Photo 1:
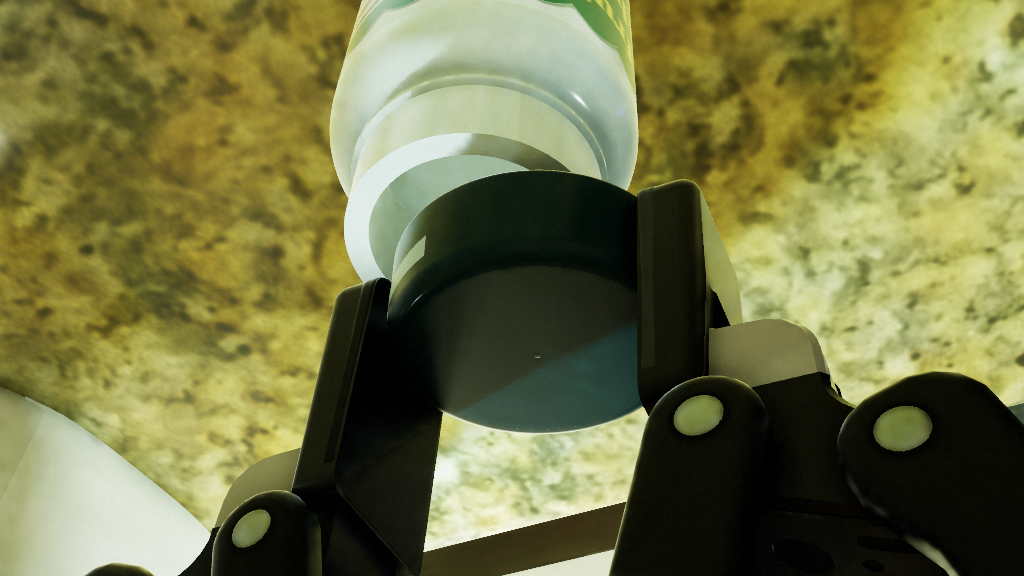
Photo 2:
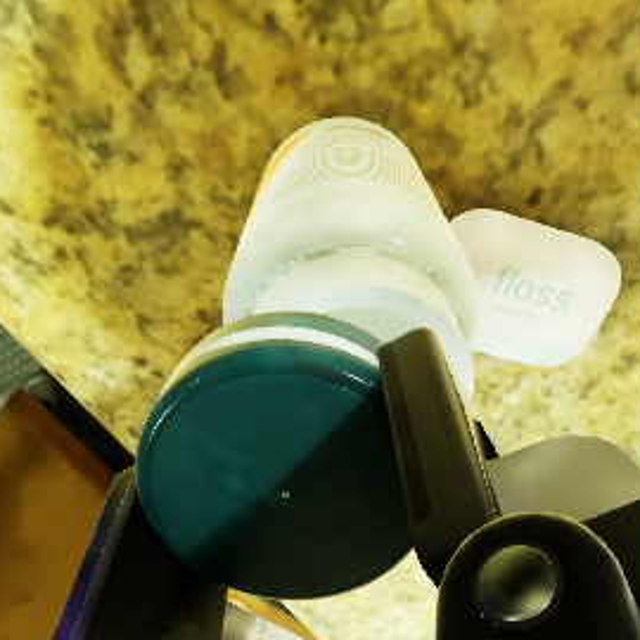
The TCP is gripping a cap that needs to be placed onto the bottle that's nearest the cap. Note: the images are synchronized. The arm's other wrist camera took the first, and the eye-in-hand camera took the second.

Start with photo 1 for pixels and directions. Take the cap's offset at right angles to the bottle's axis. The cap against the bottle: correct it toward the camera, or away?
away

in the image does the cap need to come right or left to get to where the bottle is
left

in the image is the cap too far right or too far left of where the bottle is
too far right

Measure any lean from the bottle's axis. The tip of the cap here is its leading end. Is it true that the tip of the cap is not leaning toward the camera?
No

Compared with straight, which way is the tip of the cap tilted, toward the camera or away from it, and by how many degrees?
Toward the camera, 8°

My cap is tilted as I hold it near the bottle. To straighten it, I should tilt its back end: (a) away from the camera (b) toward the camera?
b
